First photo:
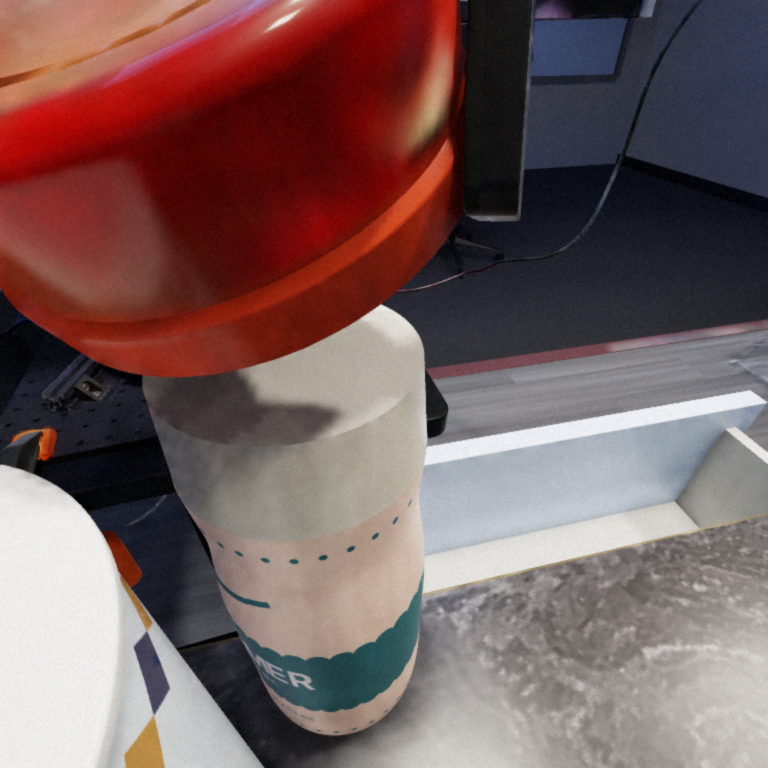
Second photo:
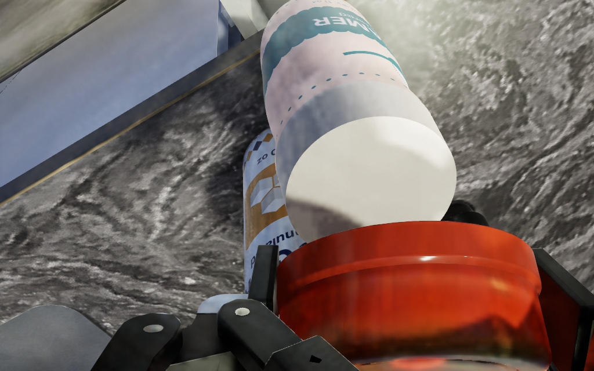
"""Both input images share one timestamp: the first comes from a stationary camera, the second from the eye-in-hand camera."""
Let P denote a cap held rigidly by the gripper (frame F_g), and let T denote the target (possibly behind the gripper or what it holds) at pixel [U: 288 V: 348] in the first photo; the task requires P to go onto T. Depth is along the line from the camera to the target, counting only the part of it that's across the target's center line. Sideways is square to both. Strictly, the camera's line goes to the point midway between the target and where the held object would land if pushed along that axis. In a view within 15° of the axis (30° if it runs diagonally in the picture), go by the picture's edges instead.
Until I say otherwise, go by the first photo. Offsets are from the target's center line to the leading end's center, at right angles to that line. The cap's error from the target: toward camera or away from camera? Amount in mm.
Toward camera, 4.4 mm.
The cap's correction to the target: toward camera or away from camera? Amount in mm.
Away from camera, 4.4 mm.
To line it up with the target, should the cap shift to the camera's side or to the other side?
the other side
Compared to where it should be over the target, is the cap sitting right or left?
left
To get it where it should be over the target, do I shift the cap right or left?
right
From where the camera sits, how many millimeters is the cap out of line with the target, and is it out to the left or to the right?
1.7 mm, to the left
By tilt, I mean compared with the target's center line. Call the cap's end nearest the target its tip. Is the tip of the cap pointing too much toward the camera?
No
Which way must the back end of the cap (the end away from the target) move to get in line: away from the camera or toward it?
Away from the camera
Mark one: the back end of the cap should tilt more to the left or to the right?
right
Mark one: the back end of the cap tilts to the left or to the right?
left
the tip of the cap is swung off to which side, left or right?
right
